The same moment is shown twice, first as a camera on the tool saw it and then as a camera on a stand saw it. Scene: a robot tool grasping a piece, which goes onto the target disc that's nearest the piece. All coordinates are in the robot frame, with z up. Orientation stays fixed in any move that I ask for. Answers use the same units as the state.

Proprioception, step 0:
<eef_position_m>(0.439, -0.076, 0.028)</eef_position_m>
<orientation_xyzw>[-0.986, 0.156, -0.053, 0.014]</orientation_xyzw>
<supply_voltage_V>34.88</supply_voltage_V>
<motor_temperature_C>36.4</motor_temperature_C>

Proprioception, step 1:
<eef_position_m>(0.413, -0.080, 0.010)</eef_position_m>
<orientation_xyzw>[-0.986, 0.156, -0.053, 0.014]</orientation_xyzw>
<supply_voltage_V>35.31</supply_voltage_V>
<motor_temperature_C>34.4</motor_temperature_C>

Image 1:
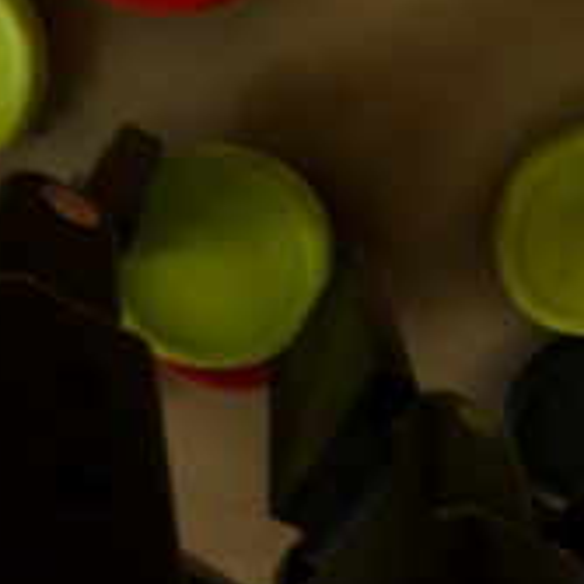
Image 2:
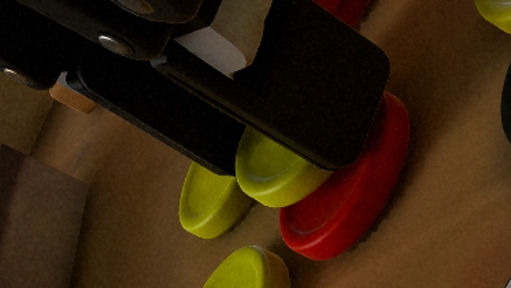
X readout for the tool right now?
0.413 m
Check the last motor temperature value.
34.4 C
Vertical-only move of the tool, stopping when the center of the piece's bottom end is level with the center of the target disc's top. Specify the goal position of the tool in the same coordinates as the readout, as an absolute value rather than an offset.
(0.413, -0.080, 0.008)
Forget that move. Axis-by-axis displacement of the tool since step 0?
(-0.026, -0.004, -0.018)
